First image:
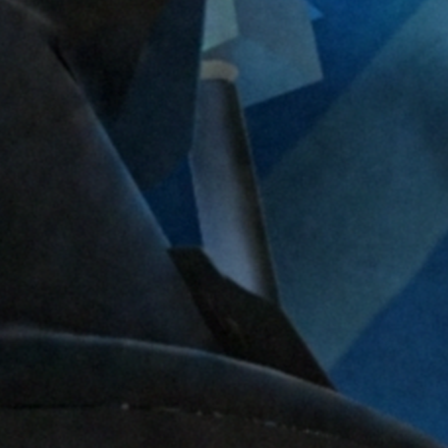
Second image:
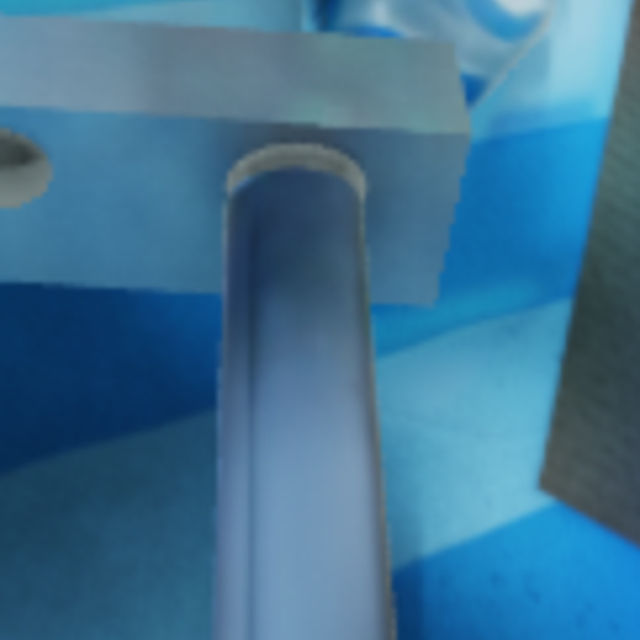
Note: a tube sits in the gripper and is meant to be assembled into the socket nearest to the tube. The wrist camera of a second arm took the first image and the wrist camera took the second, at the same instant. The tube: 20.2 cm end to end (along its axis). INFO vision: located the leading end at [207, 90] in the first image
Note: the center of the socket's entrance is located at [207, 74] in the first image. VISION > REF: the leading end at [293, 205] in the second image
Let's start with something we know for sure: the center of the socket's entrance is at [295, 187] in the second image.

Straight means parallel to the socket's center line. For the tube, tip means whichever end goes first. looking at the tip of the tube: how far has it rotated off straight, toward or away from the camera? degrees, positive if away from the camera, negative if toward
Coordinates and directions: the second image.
-4°
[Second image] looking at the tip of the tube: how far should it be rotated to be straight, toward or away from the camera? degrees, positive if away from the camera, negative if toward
+4°
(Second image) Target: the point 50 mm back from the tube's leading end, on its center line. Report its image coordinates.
[297, 357]
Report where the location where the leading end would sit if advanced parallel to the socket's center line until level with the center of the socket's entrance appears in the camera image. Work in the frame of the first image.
[205, 75]
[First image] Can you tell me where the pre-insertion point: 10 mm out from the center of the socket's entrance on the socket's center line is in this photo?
[209, 93]
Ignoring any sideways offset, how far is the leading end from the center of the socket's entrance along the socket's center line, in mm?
8 mm
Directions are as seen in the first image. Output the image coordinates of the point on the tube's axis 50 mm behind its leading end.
[227, 194]
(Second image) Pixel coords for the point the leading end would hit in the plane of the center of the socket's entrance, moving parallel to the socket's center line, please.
[293, 186]
